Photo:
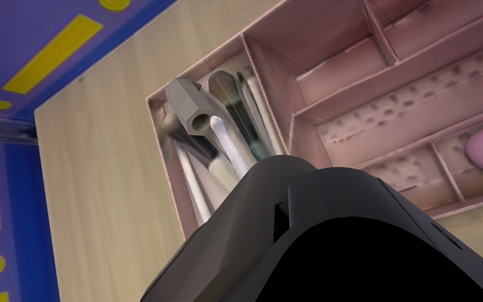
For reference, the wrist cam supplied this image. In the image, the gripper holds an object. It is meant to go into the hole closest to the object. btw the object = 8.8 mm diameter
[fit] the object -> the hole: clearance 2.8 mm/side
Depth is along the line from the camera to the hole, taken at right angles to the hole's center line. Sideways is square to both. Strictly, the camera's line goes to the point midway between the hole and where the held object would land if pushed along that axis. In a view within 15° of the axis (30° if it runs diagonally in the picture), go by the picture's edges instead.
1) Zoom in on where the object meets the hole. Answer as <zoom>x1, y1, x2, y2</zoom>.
<zoom>150, 70, 250, 170</zoom>
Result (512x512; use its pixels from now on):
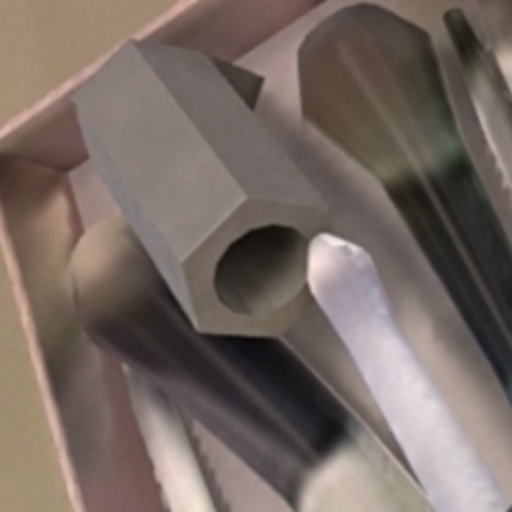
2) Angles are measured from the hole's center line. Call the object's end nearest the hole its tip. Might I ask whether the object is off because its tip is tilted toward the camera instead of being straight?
No
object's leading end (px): [323, 246]
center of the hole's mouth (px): [263, 270]
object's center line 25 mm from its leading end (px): [380, 346]
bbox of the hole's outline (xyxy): [213, 224, 312, 314]
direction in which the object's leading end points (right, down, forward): [-0.35, -0.56, 0.75]
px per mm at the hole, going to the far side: 5.8
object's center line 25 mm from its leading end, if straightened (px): [407, 354]
